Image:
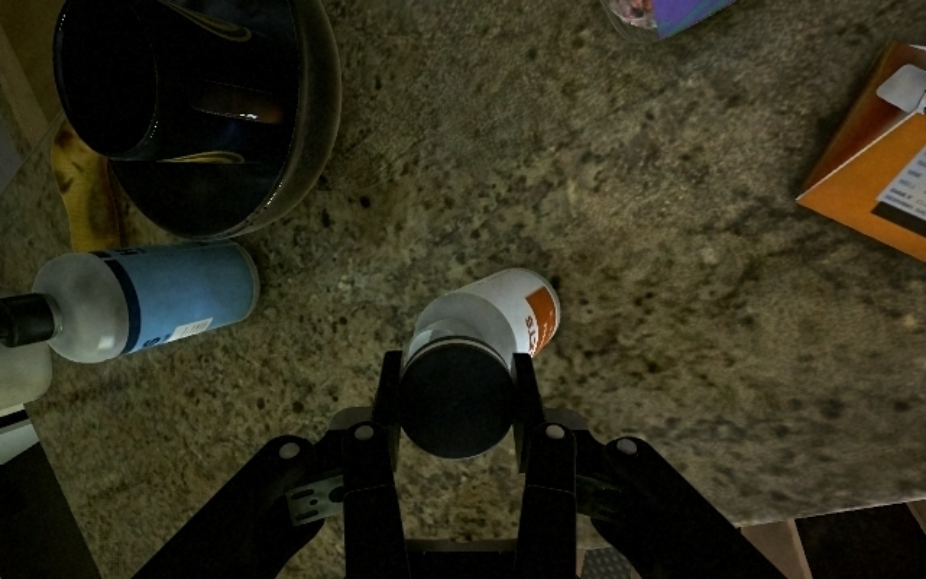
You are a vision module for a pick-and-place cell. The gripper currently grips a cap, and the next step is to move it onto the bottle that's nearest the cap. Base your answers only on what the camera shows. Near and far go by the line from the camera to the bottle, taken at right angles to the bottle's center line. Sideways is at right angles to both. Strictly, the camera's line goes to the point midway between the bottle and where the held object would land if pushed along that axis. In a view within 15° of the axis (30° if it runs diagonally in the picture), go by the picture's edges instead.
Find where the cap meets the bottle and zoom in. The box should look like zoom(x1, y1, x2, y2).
zoom(310, 210, 600, 500)
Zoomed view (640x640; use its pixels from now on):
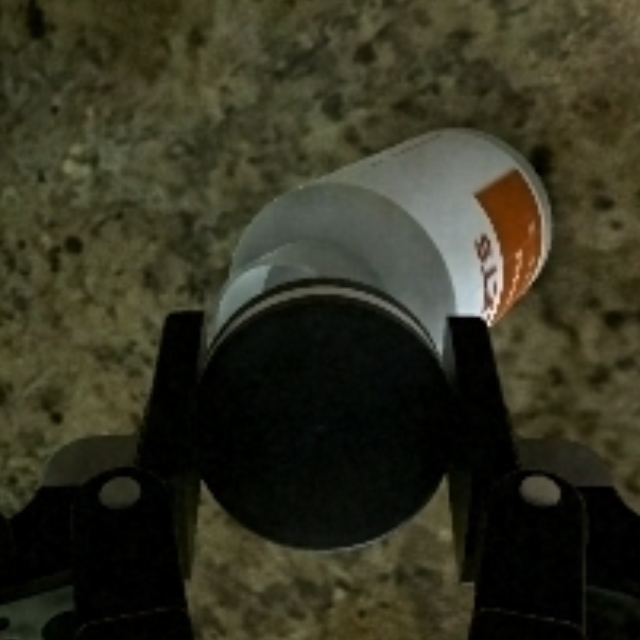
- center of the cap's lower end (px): (322, 395)
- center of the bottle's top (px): (284, 341)
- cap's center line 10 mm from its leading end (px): (323, 421)
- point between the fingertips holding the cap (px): (323, 358)
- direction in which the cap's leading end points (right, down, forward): [-0.02, -0.19, 0.98]
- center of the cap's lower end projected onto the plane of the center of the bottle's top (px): (372, 353)
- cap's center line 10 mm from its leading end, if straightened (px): (294, 419)
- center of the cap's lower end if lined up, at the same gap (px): (227, 380)

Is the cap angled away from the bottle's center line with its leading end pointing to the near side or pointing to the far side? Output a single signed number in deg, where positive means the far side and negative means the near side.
+21

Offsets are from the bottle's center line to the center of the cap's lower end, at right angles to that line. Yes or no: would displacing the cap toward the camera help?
No

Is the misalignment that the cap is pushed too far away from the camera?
No

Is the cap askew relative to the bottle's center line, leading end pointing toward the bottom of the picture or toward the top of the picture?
up

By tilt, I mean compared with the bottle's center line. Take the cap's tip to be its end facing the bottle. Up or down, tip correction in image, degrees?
Down 16°
